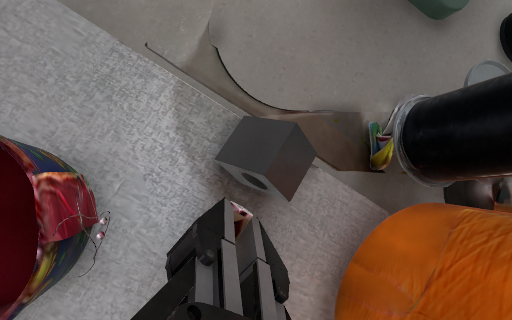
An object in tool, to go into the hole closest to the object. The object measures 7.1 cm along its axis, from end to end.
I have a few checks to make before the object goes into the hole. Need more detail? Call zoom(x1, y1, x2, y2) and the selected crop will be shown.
zoom(210, 140, 310, 240)
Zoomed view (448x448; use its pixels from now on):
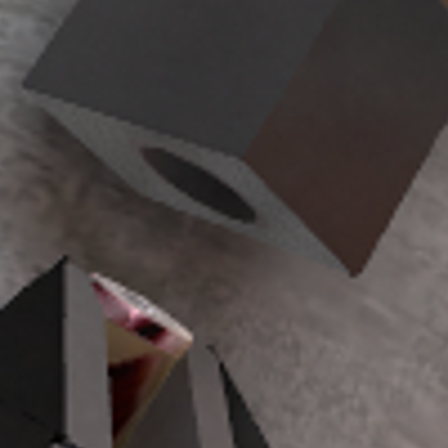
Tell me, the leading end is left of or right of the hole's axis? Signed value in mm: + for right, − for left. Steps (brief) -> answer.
Leading end at [140, 302], hole at [197, 184]
Gap along the axis ≈ 19.0 mm
Pushed straight in, it lands at [211, 186]
Its miss has a component of 12.7 px right
Scale that way ≈ 7.03 px/mm
Offset = 12.7 / 7.03 = 1.8 mm
Answer: +1.8
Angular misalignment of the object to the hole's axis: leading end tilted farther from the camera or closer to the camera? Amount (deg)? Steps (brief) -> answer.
If it were straight, the object would be seen about 83° from end-on
It's seen about 95° from end-on
Its back end leans 95 - 83 = 12° farther from the camera, so its leading end points closer to the camera
Answer: closer, 12°
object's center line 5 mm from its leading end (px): [120, 333]
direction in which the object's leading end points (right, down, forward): [0.53, -0.85, 0.08]
